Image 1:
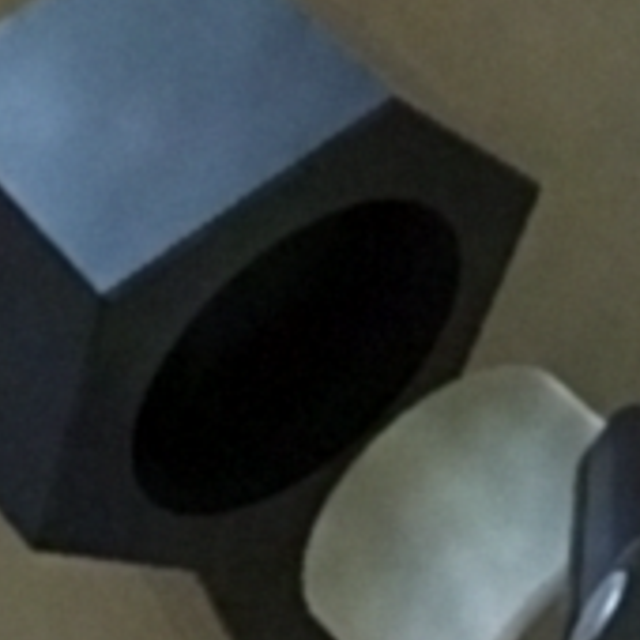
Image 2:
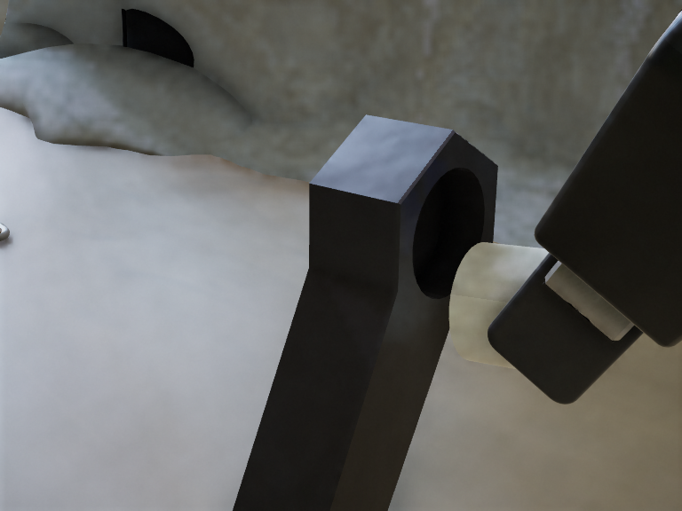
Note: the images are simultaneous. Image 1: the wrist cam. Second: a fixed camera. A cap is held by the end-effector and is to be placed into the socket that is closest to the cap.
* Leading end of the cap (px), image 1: (442, 503)
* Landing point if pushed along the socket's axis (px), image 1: (362, 420)
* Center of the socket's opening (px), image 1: (303, 363)
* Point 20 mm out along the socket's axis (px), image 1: (480, 545)
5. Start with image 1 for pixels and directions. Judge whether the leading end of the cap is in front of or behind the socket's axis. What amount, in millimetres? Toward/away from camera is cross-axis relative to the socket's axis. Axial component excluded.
13.0 mm behind
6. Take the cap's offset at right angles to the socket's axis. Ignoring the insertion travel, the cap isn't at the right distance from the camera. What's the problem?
It's too far from the camera.
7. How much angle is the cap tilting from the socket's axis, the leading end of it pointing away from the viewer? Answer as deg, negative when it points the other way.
7
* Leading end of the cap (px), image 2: (478, 301)
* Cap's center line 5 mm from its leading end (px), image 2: (499, 304)
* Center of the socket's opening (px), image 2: (450, 233)
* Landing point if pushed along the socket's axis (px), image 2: (439, 290)
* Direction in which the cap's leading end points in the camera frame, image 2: [-0.82, -0.10, 0.57]
